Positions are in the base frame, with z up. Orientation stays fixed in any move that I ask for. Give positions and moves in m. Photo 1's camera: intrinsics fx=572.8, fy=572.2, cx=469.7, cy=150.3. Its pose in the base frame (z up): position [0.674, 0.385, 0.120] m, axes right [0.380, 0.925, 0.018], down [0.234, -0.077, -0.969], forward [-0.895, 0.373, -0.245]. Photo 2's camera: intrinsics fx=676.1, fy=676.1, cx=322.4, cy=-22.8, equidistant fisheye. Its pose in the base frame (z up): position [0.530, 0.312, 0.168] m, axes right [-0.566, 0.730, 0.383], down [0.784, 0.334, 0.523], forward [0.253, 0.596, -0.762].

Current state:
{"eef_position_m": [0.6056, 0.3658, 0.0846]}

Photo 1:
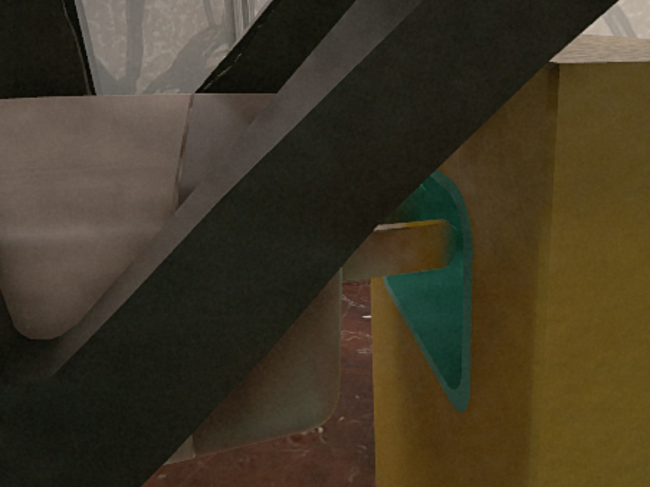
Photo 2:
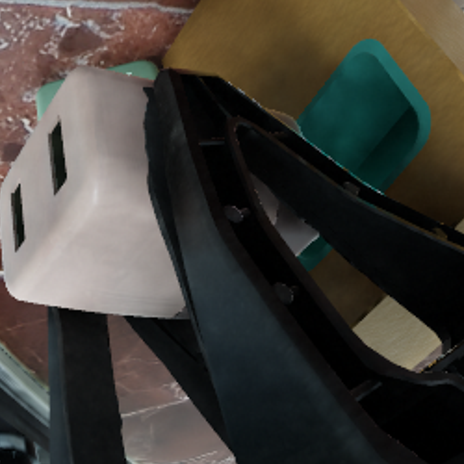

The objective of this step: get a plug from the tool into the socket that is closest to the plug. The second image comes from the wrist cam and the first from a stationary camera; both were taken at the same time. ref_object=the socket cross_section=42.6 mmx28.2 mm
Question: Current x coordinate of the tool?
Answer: 0.6056 m
